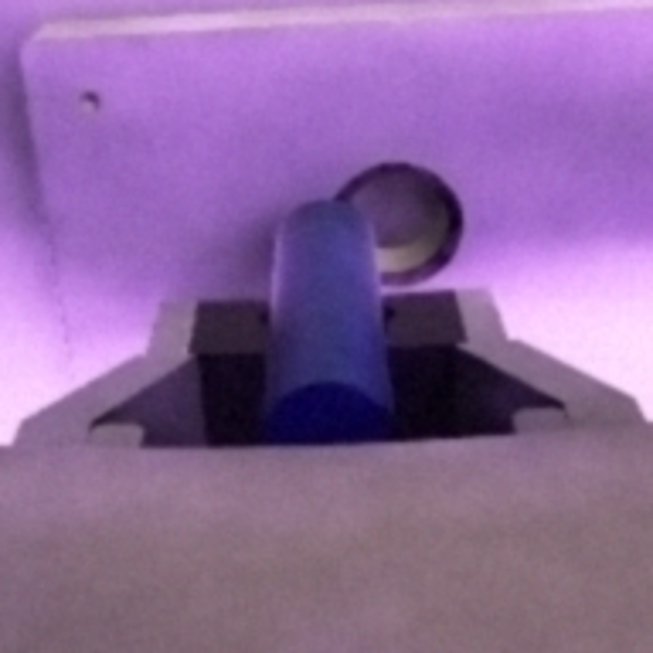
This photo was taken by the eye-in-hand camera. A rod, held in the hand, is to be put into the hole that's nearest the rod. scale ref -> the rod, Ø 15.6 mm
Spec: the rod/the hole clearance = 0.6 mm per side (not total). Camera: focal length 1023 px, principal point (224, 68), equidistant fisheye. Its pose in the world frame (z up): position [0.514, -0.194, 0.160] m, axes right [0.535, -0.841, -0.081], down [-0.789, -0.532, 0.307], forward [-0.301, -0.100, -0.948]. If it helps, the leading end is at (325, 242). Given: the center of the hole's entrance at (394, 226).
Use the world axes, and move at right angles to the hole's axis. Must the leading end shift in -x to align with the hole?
no
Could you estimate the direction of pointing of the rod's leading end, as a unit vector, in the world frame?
[0.00, 0.01, -1.00]
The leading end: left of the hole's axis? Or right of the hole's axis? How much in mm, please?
11 mm left
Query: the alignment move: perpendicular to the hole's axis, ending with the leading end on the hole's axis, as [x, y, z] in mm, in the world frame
[8.1, -7.5, 0.0]
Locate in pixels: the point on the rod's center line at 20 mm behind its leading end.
(327, 309)
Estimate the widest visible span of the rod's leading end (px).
99
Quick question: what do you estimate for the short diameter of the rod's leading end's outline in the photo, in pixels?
87
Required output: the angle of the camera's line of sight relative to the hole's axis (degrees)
27
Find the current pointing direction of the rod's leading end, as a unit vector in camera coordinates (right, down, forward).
[0.08, -0.31, 0.95]
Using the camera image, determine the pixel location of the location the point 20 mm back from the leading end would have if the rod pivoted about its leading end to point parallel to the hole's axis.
(326, 308)
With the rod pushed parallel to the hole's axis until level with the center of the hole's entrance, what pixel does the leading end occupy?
(325, 241)
